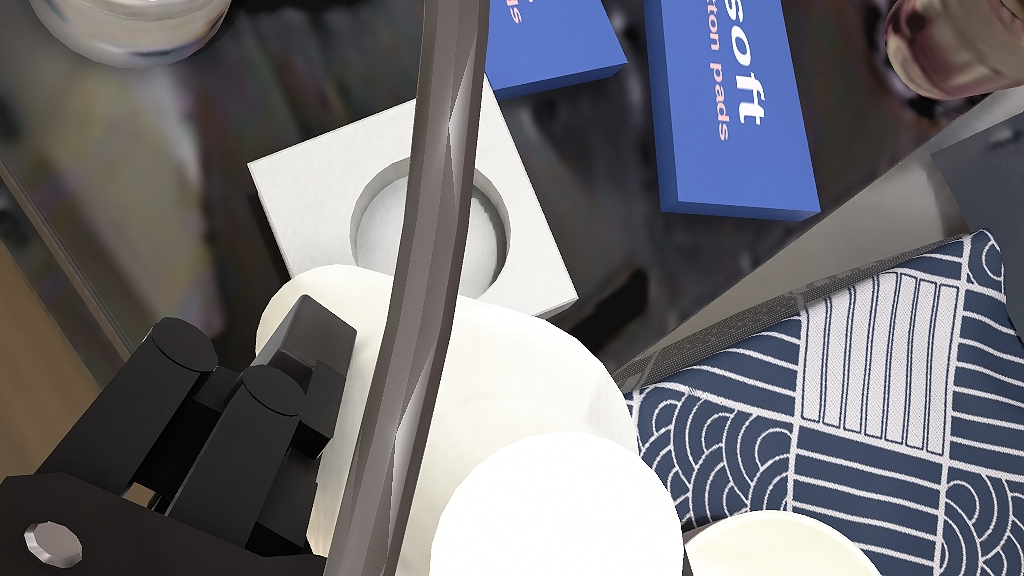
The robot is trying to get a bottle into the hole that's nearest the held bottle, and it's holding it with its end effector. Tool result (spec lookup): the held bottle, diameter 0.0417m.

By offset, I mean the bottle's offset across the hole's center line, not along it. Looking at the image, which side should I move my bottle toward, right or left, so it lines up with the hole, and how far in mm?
Right, 23.0 mm

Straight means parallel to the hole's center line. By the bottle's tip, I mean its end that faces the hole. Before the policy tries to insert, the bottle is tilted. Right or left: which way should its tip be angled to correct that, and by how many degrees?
Right, 11 degrees

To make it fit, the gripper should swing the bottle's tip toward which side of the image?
Right

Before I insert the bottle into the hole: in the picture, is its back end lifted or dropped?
Dropped

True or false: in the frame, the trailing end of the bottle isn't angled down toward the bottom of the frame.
False

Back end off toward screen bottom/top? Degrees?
Toward screen bottom, 9°

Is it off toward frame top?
No

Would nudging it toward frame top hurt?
No

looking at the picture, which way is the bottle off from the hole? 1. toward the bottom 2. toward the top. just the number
1
